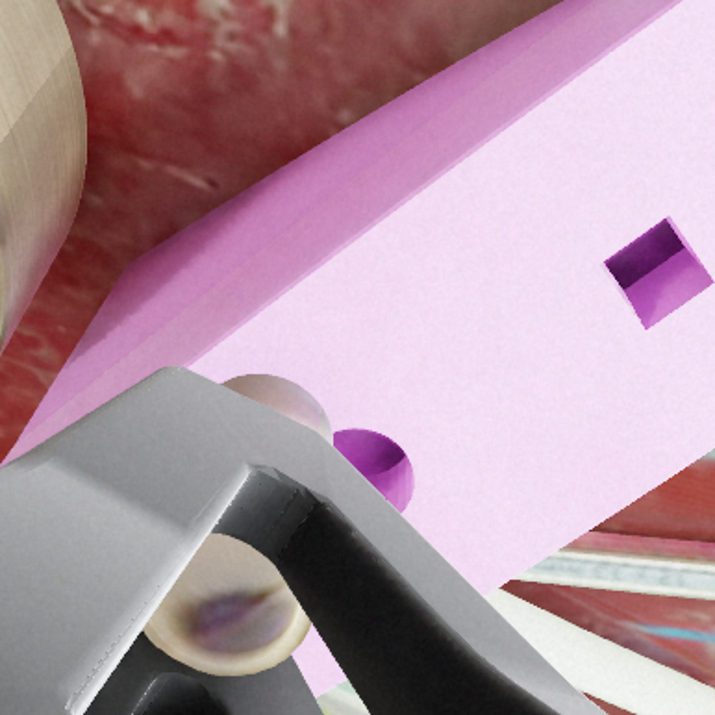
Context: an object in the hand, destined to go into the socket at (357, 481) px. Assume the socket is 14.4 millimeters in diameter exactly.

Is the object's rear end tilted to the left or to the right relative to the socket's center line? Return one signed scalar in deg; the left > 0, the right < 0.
-1
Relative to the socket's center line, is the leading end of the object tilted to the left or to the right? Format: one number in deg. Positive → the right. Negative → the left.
-1
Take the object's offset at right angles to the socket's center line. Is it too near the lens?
Yes
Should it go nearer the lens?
No
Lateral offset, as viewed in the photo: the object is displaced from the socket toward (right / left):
Left
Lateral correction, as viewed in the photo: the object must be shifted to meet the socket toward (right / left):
Right
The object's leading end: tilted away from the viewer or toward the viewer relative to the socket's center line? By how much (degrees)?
0 deg
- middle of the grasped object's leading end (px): (261, 439)
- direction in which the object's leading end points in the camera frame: [0.08, -0.40, 0.91]
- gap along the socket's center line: 35.9 mm
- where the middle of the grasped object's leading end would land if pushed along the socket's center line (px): (297, 315)
